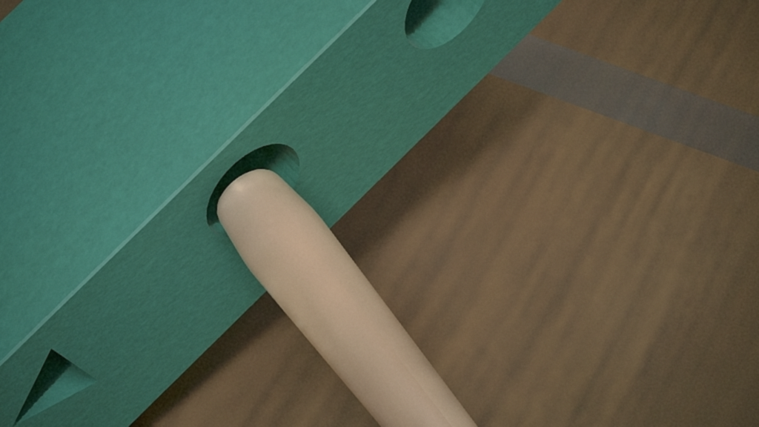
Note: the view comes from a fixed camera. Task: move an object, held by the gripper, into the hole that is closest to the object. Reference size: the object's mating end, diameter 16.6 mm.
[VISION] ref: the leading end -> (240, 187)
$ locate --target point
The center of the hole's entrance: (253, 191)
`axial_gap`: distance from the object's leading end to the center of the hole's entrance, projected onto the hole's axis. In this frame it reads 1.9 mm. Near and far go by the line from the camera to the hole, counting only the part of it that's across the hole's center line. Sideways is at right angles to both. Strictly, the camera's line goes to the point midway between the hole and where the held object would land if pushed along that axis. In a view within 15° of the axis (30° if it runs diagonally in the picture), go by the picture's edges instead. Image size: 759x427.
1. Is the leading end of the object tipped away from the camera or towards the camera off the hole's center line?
towards

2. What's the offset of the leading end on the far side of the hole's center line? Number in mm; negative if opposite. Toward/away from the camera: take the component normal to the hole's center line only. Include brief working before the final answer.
Leading end at (240, 187), hole at (253, 191)
Gap along the axis ≈ 1.9 mm
Pushed straight in, it lands at (234, 181)
Its miss has a component of 20.4 px towards the camera
Scale that way ≈ 2.91 px/mm
Offset = 20.4 / 2.91 = 7.0 mm
=> -7.0

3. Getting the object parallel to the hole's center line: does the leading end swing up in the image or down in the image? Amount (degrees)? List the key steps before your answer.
Leading end at (240, 187)
50 mm back along its center line: (397, 386)
If it were straight, that would be at (407, 352)
The difference has a component of 31.5 px down in the image
At about 5.61 px/mm, that's 31.5 / 5.61 = 5.6 mm
Its rear end leans asin(5.6 / 50) = 6° that way, so its leading end points up in the image
=> down, 6°

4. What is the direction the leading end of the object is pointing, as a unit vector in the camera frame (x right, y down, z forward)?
[-0.60, -0.72, 0.35]

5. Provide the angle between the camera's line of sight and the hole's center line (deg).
56°

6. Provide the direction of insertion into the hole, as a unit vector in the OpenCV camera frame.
[-0.63, -0.59, 0.50]
